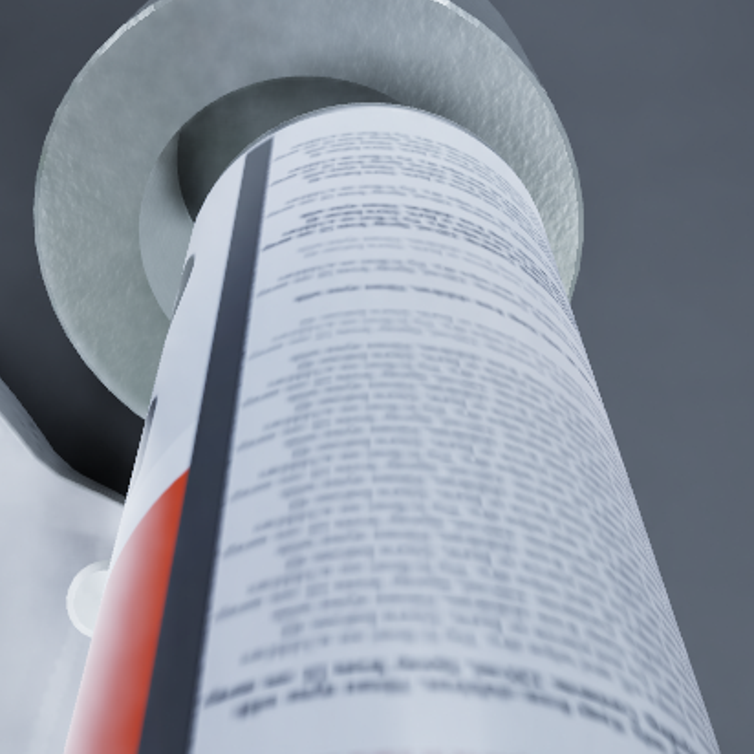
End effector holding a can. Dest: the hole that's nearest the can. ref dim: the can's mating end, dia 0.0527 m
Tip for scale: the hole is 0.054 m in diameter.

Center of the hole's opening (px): [308, 241]
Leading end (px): [368, 263]
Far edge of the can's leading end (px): [354, 403]
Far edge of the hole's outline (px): [298, 390]
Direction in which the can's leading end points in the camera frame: [-0.02, -0.47, 0.88]
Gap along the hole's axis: 11.7 mm
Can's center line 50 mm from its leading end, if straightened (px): [365, 444]
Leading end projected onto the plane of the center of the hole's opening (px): [368, 233]
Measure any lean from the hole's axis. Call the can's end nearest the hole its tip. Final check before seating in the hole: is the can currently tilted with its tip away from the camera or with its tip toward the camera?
It is tilted with its tip 6.2° toward the camera.
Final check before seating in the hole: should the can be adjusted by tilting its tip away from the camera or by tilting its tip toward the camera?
It should be adjusted by tilting its tip 6.2° away from the camera.
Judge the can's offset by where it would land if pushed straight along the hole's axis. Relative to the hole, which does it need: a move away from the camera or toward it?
away
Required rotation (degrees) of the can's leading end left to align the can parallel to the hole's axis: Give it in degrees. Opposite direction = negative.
-2.0
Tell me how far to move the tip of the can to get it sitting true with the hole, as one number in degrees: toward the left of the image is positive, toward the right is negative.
-2.0°
